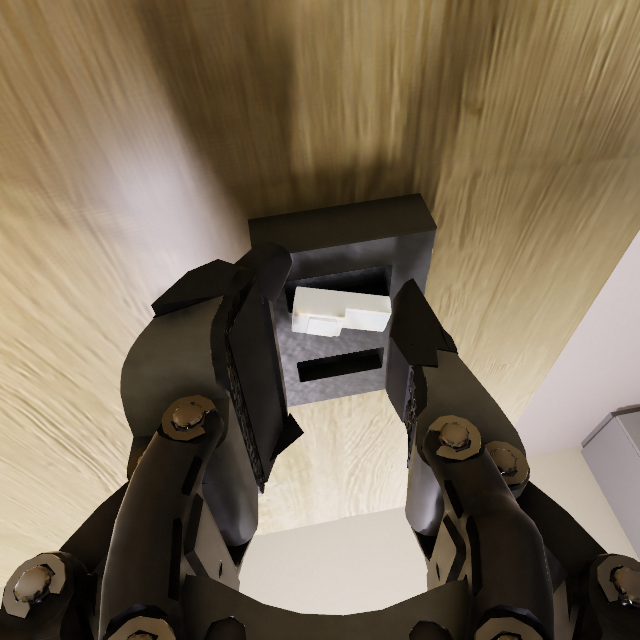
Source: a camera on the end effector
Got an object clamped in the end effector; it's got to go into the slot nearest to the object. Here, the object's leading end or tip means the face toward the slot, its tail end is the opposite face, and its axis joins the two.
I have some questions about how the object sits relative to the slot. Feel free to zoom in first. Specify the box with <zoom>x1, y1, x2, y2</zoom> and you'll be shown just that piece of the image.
<zoom>240, 180, 460, 400</zoom>
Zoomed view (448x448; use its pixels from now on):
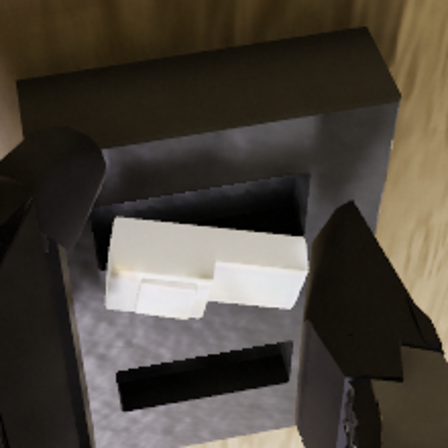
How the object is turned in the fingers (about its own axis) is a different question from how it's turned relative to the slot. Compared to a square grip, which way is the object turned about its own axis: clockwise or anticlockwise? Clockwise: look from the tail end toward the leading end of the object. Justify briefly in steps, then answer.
Across its leading end, its midline runs from (111, 236) to (297, 256)
Square in the fingers, that would run from (111, 249) to (300, 243)
So it's rolled about 12° clockwise
Final answer: clockwise
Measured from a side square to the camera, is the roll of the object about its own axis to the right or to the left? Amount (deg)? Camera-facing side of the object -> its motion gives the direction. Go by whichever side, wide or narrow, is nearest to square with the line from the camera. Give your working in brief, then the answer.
Across its leading end, its midline runs from (111, 236) to (297, 256)
Square to the camera, that would run from (111, 248) to (300, 244)
So it's rolled about 11° to the right
Final answer: right, 11°
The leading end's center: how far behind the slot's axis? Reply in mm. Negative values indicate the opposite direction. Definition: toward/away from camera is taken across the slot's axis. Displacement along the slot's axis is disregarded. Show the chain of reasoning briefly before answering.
Leading end at (205, 246), slot at (201, 223)
Gap along the axis ≈ 3.7 mm
Pushed straight in, it lands at (199, 226)
Its miss has a component of 2.8 px away from the viewer
Scale that way ≈ 4.72 px/mm
Offset = 2.8 / 4.72 = 0.6 mm
Final answer: +0.6
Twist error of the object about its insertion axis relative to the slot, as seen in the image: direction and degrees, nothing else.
clockwise 11°
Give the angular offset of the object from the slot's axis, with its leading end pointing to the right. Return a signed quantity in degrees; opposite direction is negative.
+11
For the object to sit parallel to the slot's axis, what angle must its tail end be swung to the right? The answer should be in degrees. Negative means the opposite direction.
+11
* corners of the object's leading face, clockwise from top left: (114, 214), (306, 235), (289, 276), (107, 257)
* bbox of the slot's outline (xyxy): [88, 171, 311, 271]
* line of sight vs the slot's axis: 49°
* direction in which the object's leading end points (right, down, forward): [0.01, -0.79, 0.61]
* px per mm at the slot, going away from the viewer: 4.7
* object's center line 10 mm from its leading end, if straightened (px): (221, 304)
